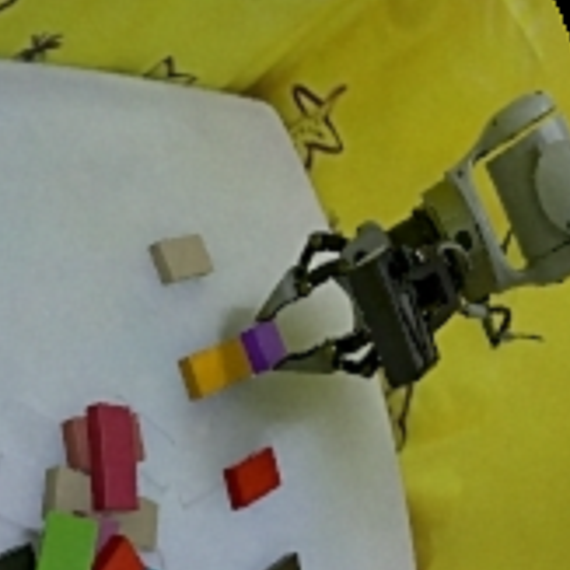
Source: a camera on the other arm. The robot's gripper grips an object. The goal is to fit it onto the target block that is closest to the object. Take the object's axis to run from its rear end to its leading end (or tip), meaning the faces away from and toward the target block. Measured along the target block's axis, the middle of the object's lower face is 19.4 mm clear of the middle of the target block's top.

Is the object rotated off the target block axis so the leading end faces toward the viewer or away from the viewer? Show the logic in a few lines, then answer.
If it were straight, the object would be seen about 59° from end-on
It's seen about 71° from end-on
Its rear end leans 71 - 59 = 12° away from the viewer, so its leading end points toward the viewer
Answer: toward
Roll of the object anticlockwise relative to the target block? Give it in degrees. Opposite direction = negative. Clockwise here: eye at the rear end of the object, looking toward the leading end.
4
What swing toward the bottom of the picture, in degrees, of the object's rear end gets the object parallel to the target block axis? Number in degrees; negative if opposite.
2
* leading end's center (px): (257, 347)
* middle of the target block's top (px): (227, 363)
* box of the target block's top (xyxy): [188, 332, 261, 398]
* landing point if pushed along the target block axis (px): (237, 355)
